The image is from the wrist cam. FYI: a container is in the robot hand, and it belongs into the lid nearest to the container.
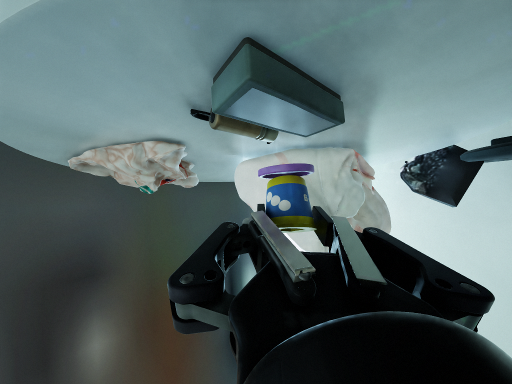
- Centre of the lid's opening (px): [285, 175]
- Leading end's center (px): [285, 182]
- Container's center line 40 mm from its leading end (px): [288, 222]
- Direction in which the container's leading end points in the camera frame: [-0.01, -0.94, 0.33]
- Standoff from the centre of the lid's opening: 6.0 mm
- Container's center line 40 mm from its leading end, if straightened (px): [288, 222]
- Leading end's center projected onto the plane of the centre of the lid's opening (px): [285, 176]

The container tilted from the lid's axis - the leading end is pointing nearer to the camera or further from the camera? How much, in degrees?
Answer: Further, 17.6°

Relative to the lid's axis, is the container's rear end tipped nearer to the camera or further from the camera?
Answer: Nearer
